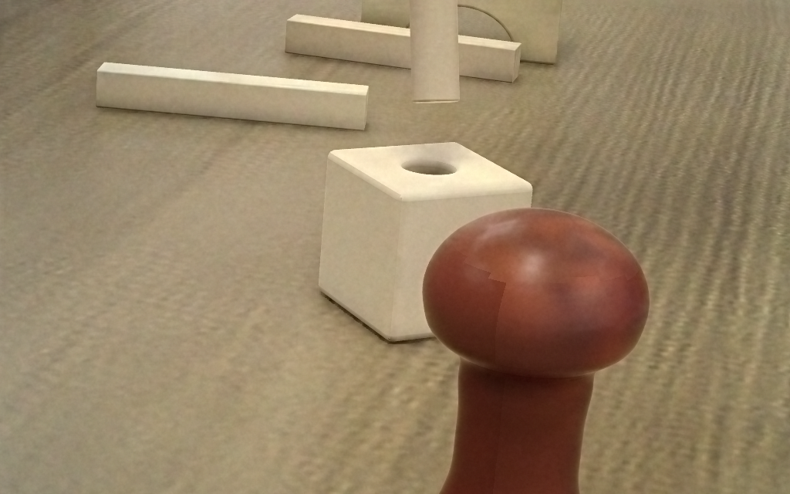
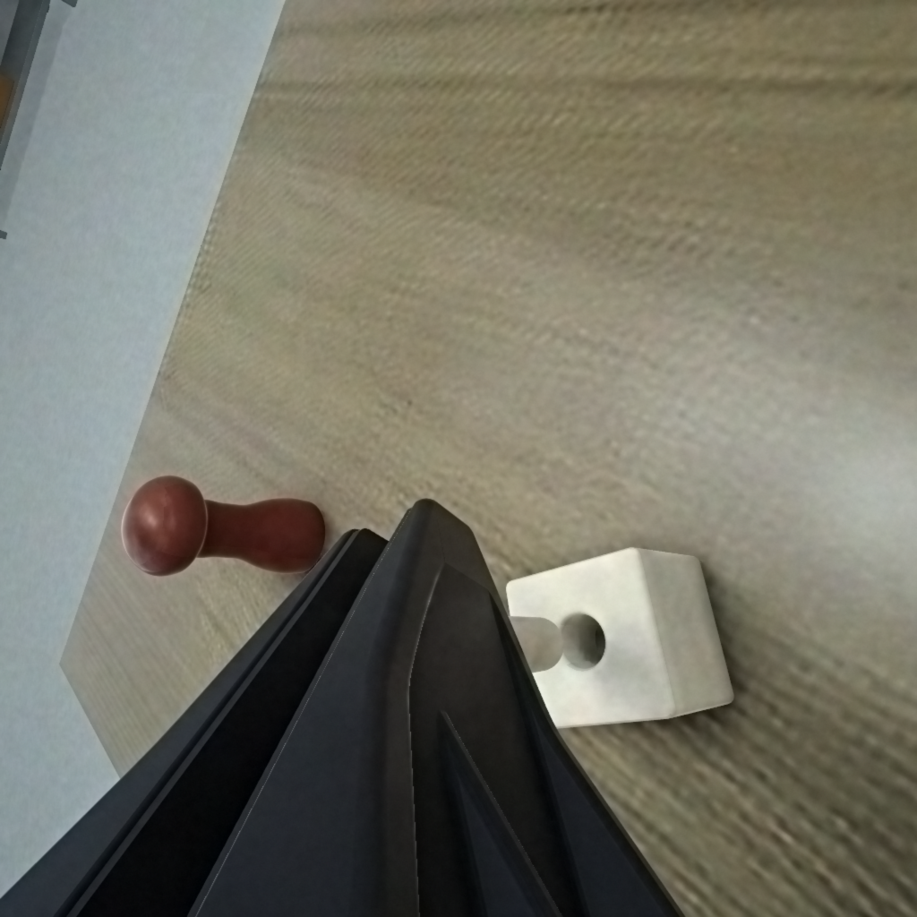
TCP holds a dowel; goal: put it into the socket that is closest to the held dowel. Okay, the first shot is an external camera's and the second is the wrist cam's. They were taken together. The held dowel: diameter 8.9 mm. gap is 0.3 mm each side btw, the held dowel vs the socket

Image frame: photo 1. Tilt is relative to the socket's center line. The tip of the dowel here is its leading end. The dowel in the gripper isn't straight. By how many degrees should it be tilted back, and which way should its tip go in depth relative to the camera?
16°, tip away from the camera
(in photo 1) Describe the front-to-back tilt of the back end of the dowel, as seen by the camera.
Leaning away from the camera
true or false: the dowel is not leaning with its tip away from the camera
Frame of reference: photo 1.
true
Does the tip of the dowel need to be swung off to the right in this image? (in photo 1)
No.
